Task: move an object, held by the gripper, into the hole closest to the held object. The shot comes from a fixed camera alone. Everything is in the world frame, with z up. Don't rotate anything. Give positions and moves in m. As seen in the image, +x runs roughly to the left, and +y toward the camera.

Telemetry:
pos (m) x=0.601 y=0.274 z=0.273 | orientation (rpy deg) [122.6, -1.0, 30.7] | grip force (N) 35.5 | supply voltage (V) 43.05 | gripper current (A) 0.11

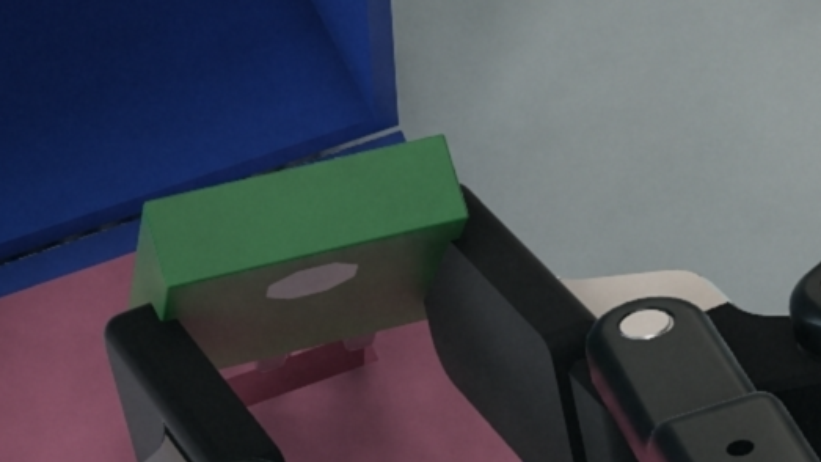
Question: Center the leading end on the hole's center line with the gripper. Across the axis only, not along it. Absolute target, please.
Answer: x=0.601 y=0.276 z=0.273
